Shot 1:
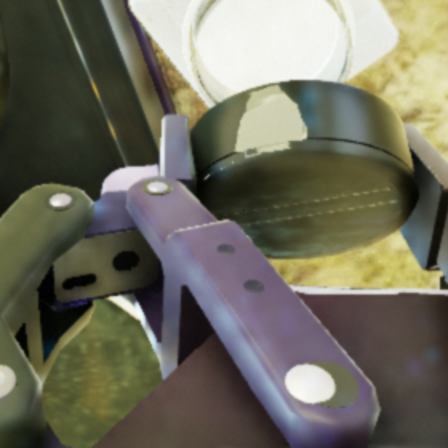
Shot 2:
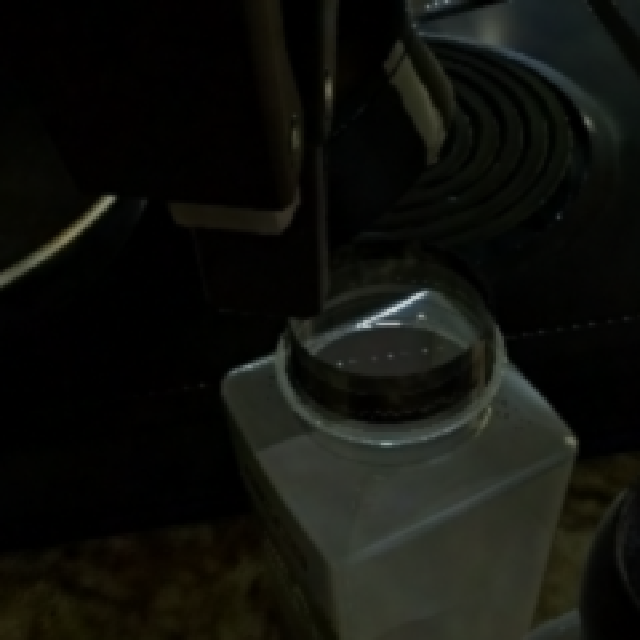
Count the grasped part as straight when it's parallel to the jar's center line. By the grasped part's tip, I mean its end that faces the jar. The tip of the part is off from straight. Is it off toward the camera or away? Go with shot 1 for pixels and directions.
toward

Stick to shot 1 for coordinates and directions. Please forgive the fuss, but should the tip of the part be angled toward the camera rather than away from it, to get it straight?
No

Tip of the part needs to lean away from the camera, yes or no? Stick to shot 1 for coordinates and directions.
Yes

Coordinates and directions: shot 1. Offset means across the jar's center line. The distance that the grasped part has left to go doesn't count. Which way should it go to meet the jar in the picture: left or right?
Left

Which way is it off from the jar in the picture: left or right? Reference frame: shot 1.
Right

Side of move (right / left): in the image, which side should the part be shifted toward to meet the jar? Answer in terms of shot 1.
Left

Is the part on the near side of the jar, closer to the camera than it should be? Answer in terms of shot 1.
No
